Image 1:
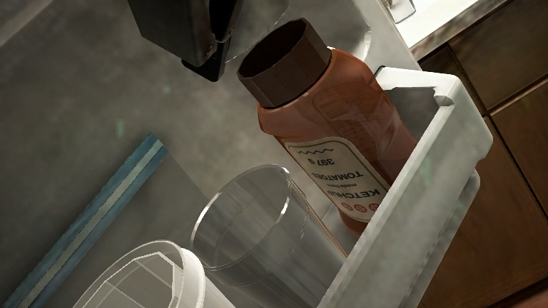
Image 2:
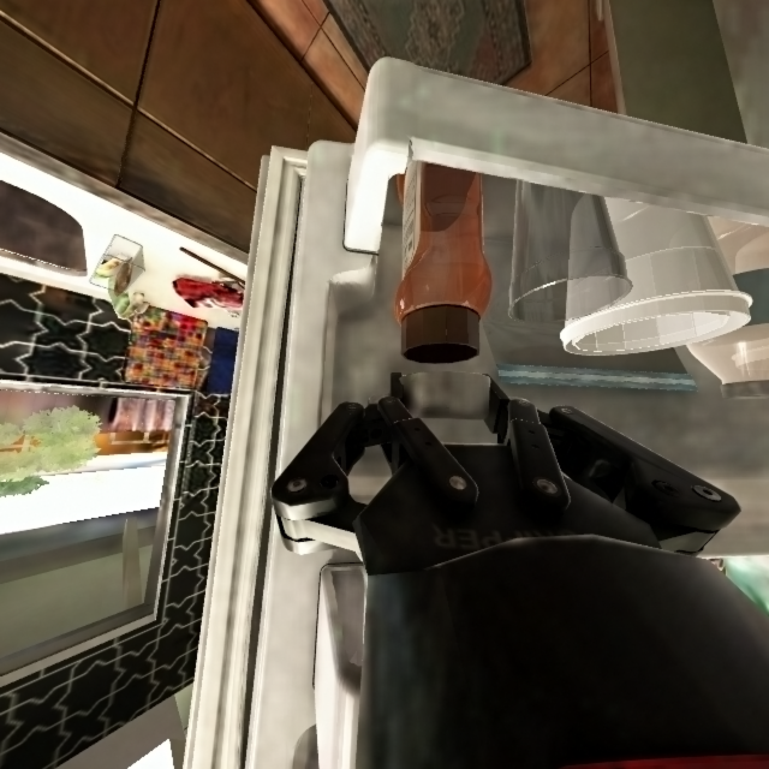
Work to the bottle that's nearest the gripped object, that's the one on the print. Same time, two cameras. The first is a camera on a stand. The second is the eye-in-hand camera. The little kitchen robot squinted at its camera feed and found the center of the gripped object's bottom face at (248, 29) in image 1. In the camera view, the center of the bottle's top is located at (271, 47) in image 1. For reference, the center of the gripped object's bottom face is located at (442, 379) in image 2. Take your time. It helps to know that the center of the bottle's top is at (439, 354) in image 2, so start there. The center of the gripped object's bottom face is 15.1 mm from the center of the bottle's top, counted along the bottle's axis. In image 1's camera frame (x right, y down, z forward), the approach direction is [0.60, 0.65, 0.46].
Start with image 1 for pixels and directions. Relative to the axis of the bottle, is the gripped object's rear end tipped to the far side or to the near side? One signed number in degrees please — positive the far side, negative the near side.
1
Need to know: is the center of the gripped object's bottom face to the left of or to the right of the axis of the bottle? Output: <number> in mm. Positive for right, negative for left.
-3.3
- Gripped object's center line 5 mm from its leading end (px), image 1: (242, 22)
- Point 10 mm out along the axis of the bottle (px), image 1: (259, 33)
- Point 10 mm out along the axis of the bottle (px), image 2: (439, 370)
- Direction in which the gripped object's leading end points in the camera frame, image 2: [0.04, -0.99, 0.14]
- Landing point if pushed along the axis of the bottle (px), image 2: (442, 355)
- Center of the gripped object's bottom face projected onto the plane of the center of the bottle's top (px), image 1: (266, 51)
